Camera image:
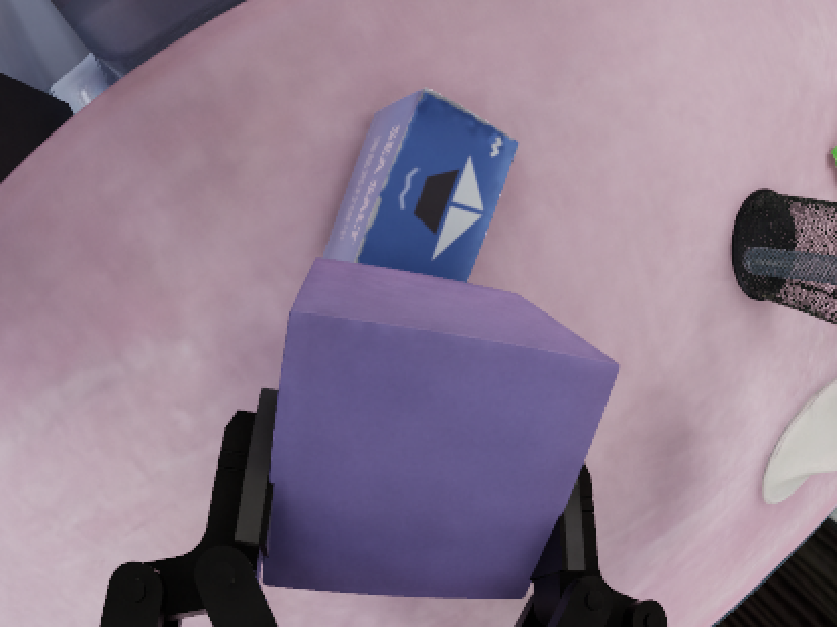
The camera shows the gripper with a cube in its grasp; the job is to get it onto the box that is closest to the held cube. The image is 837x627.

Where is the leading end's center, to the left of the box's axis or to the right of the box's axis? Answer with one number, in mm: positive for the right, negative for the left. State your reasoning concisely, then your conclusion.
Leading end at (397, 372), box at (380, 358)
Gap along the axis ≈ 25.5 mm
Pushed straight on, it lands at (381, 351)
Its miss has a component of 1.6 px to the right
Scale that way ≈ 2.52 px/mm
Offset = 1.6 / 2.52 = 0.6 mm
Final answer: 0.6

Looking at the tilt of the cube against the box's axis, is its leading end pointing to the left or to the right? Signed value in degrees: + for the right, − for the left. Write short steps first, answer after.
Leading end at (397, 372)
50 mm back along its center line: (415, 443)
If it were straight, that would be at (443, 434)
The difference has a component of 27.3 px to the left
At about 3.84 px/mm, that's 27.3 / 3.84 = 7.1 mm
Its rear end leans asin(7.1 / 50) = 8° that way, so its leading end points to the right
Final answer: 8

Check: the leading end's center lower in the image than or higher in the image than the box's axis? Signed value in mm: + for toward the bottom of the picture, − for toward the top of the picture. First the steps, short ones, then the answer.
Leading end at (397, 372), box at (380, 358)
Gap along the axis ≈ 25.5 mm
Pushed straight on, it lands at (381, 351)
Its miss has a component of 7.2 px toward the top of the picture
Scale that way ≈ 2.45 px/mm
Offset = 7.2 / 2.45 = 2.9 mm
Final answer: -2.9

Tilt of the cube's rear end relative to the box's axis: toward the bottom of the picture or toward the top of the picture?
down

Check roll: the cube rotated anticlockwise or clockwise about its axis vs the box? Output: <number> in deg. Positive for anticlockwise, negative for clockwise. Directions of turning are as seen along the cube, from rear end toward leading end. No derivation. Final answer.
7

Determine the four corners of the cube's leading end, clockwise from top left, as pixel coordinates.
(313, 253), (517, 293), (466, 469), (286, 447)

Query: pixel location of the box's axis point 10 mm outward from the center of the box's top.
(385, 366)

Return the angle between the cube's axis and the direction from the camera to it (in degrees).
22 deg

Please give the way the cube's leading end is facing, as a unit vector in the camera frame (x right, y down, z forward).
[-0.13, -0.45, 0.88]

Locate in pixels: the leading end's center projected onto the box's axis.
(395, 380)
